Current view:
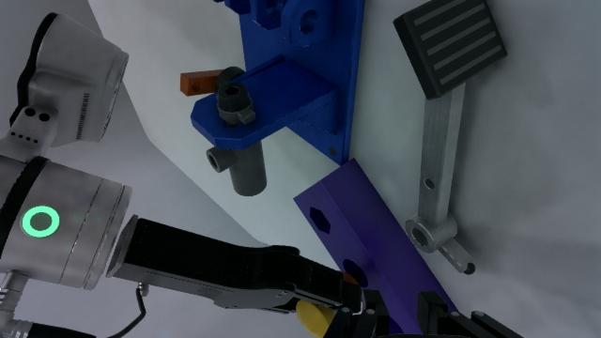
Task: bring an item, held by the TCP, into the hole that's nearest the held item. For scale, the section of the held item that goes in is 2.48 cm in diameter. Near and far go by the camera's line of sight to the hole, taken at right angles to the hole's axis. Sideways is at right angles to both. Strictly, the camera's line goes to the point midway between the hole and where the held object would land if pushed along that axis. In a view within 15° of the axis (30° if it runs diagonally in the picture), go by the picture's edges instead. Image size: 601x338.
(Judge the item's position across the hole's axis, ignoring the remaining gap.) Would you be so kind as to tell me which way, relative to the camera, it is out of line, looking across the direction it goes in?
Toward the camera
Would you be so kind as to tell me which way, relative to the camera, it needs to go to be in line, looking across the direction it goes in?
Away from the camera
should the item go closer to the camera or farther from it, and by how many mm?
farther from the camera, 8.8 mm
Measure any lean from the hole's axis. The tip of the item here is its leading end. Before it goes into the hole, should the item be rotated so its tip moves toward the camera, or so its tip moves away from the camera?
It should be rotated so its tip moves toward the camera.
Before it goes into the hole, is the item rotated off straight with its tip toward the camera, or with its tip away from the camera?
It's rotated with its tip away from the camera.
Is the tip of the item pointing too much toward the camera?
No
